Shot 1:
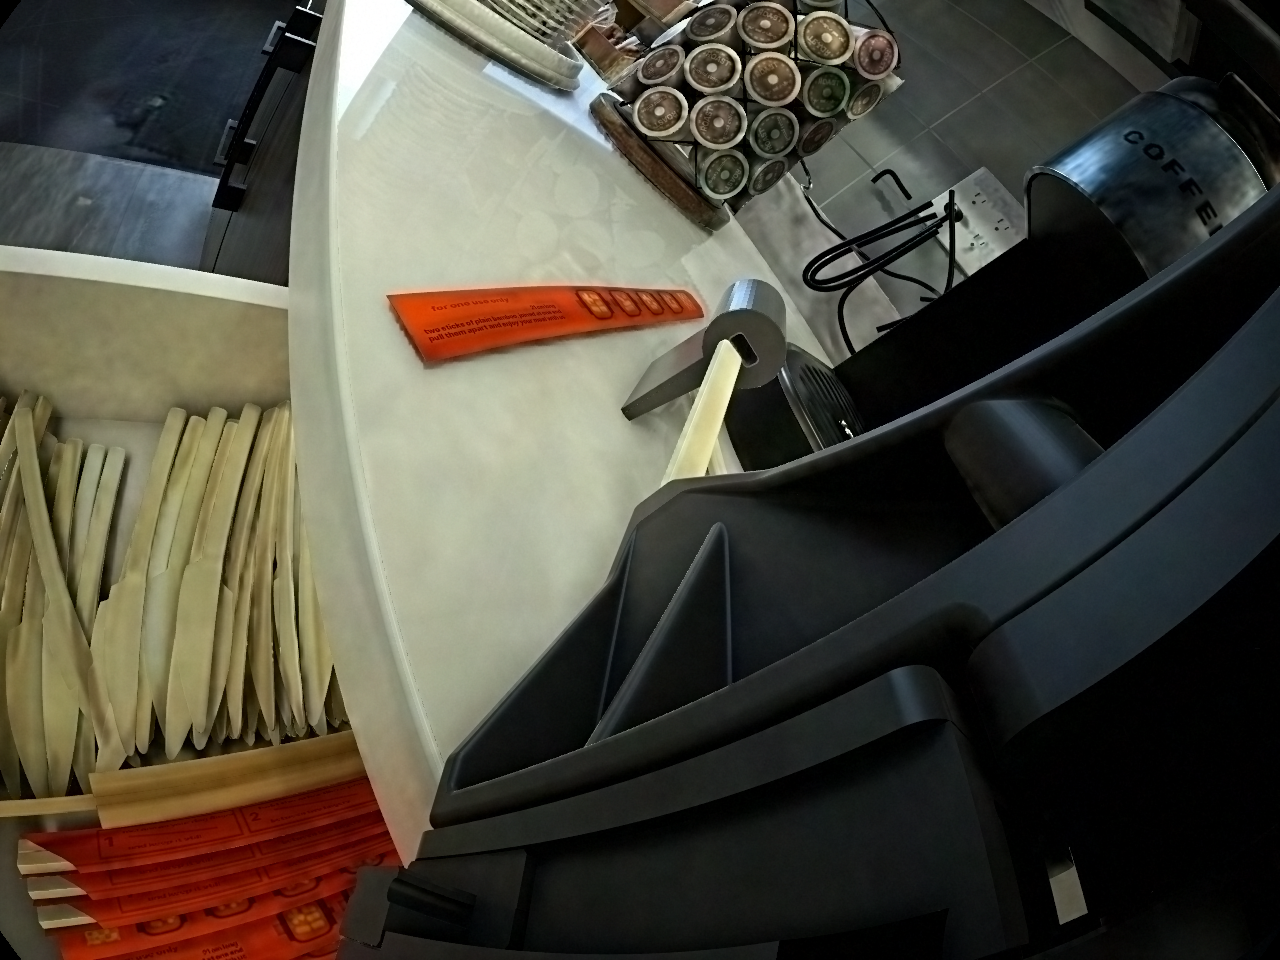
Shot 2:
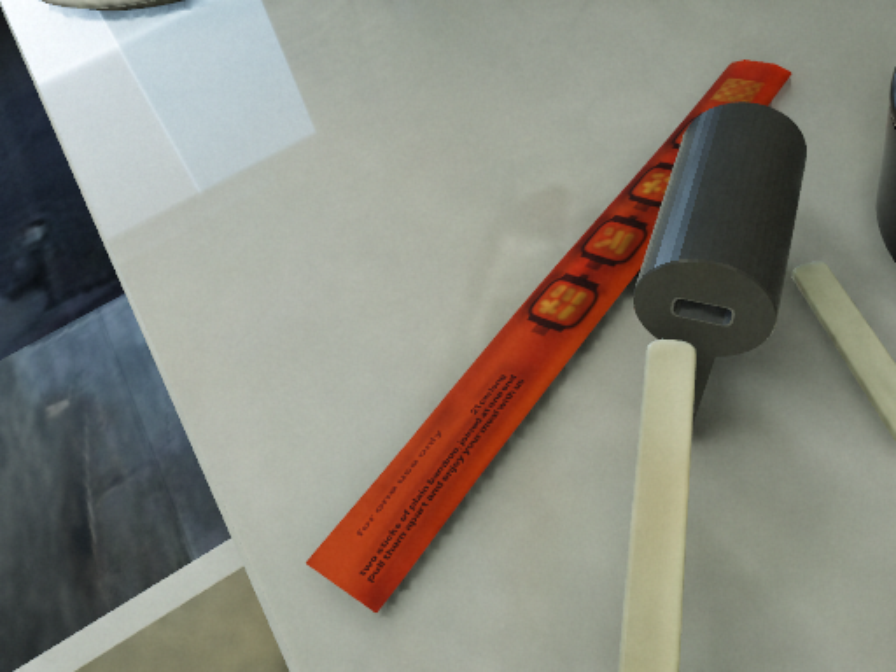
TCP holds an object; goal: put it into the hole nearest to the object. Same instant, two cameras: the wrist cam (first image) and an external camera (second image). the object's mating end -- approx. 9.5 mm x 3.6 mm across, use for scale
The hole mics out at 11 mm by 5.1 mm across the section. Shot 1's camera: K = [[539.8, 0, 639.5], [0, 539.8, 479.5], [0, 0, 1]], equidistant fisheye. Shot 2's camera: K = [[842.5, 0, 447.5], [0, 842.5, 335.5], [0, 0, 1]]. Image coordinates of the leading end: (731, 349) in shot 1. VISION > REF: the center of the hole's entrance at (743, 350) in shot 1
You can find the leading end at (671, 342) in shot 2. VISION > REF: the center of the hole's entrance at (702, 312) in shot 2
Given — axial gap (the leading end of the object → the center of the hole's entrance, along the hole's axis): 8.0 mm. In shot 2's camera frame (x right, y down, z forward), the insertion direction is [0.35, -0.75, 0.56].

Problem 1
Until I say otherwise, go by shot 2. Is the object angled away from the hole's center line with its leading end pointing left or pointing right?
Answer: left
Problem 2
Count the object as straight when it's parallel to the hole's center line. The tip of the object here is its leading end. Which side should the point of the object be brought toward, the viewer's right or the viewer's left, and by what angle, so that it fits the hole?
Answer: The viewer's right, 9°
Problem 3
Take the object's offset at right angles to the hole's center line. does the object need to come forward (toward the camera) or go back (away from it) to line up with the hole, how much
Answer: forward, 1.5 mm
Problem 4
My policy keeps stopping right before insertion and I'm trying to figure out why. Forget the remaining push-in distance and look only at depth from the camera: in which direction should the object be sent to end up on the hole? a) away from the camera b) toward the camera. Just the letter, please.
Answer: b
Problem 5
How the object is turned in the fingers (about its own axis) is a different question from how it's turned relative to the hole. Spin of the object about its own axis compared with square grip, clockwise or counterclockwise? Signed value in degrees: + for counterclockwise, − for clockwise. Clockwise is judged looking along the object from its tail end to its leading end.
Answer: -6
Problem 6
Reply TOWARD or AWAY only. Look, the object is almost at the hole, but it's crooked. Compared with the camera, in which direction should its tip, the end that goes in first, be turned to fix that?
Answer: AWAY
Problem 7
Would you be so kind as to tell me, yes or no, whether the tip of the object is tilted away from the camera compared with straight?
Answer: No
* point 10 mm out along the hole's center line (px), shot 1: (741, 360)
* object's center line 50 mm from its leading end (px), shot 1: (690, 461)
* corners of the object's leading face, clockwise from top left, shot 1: (718, 340), (727, 335), (743, 357), (734, 362)
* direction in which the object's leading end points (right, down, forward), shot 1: [0.32, -0.71, 0.63]
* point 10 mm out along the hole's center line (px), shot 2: (692, 350)
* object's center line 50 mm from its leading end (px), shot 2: (652, 607)
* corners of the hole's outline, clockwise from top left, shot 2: (675, 297), (733, 309), (728, 326), (672, 314)
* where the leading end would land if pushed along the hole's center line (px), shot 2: (679, 312)
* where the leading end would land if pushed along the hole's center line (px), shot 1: (733, 341)
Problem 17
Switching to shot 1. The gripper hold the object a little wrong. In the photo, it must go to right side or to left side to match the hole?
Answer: Right side
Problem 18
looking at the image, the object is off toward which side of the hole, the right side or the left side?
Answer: the left side
